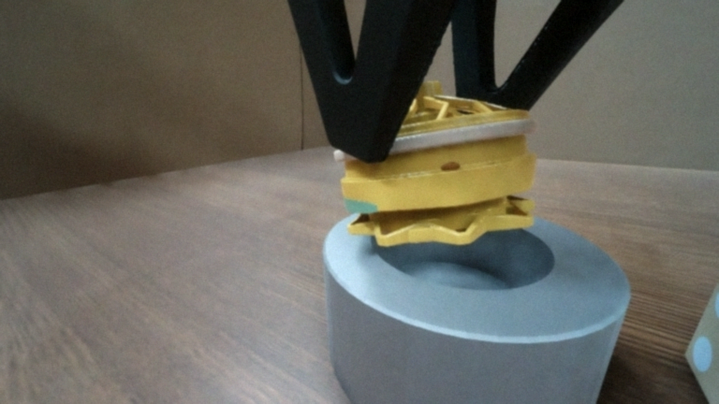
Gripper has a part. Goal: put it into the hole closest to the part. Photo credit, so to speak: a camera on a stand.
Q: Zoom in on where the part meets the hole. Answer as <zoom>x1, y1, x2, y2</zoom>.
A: <zoom>260, 24, 640, 404</zoom>
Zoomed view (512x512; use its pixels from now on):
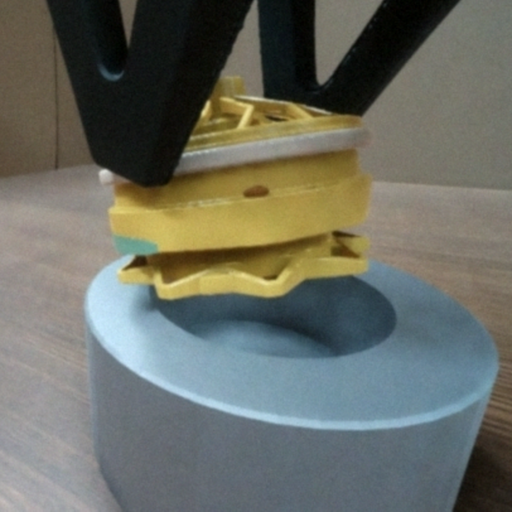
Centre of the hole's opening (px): [261, 289]
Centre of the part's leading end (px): [236, 262]
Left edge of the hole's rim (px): [152, 277]
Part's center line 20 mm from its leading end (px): [225, 166]
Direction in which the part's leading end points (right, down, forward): [0.15, 0.98, 0.15]
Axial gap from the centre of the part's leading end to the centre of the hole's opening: 9 mm
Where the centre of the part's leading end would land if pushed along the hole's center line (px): [233, 300]

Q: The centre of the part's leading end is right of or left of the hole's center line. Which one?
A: Left

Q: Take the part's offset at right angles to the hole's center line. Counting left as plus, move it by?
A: -6 mm

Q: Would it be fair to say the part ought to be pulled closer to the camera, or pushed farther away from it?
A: pushed

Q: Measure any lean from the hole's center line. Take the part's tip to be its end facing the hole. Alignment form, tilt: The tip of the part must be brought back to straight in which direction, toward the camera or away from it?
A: The tip must be brought back 7° away from the camera.

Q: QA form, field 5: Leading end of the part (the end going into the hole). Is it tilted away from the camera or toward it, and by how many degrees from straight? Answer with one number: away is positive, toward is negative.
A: -7°
